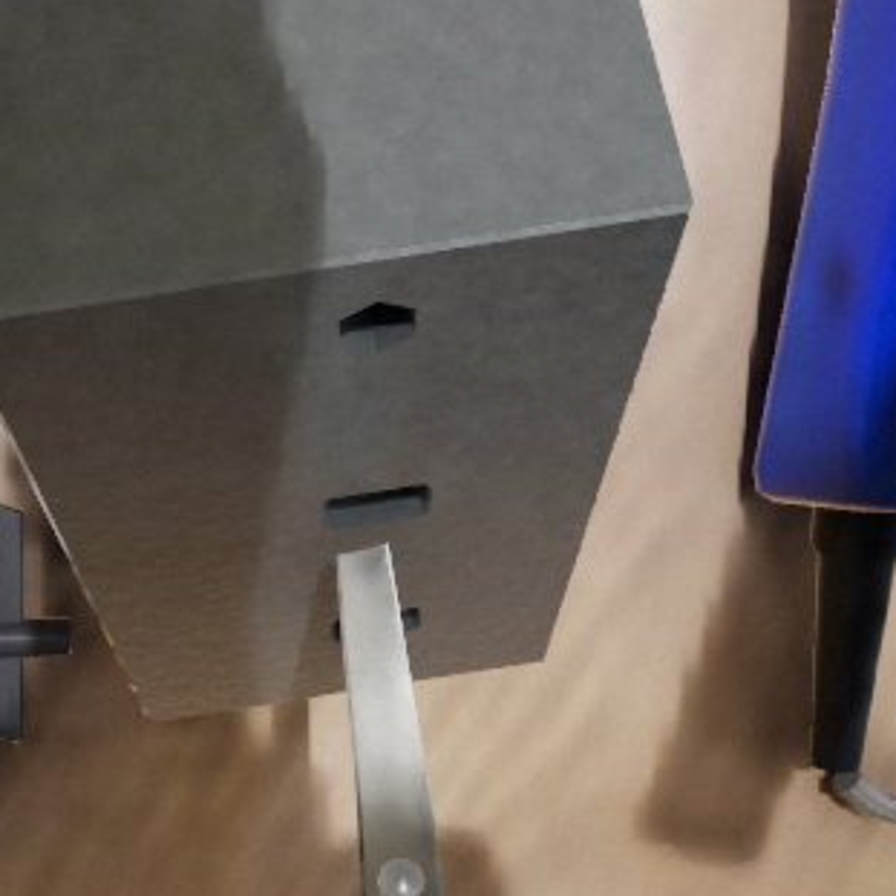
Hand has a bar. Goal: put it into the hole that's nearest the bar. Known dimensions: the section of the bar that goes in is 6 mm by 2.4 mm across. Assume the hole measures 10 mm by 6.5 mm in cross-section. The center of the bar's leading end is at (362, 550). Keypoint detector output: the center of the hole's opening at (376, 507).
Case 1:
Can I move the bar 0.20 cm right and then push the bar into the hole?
No. Swing the bar's tail end 4 degrees right and 8 degrees away from the camera, pivoting on its leading end. Then make that move, and push it straight in.
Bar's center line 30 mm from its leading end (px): (392, 858)
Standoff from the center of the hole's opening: 0.39 cm
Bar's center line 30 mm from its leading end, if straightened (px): (418, 867)
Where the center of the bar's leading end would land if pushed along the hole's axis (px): (355, 512)
